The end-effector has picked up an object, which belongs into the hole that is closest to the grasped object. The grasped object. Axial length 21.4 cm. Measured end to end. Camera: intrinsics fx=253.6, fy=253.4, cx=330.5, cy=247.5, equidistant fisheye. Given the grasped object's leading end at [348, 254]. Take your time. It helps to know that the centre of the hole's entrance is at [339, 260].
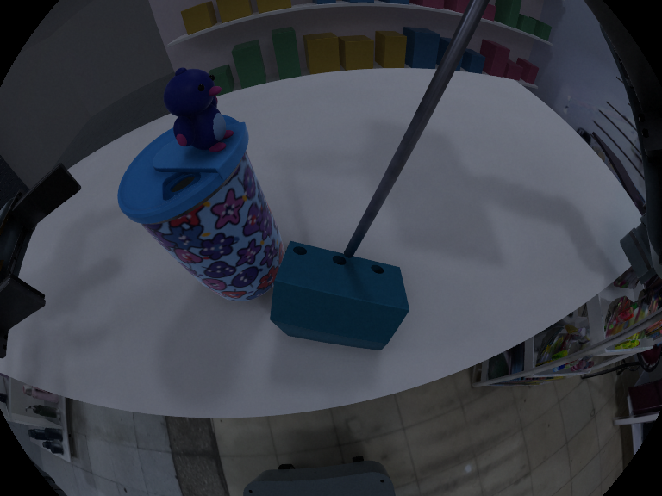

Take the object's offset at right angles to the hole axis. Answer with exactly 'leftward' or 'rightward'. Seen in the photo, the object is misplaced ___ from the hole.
rightward
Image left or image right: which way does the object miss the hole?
Image right
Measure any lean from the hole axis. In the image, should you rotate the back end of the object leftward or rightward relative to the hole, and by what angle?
Leftward, 7°
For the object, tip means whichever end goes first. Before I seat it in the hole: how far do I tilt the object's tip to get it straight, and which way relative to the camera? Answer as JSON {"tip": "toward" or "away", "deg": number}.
{"tip": "toward", "deg": 19}
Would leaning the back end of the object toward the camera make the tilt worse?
Yes
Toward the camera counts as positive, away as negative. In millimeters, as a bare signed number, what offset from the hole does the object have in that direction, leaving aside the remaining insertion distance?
-1.7
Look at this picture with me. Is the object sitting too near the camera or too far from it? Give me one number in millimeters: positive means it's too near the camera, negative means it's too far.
-1.7 mm
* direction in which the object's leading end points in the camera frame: [-0.27, 0.56, 0.78]
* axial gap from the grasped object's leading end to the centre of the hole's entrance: 5.1 mm
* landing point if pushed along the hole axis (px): [346, 260]
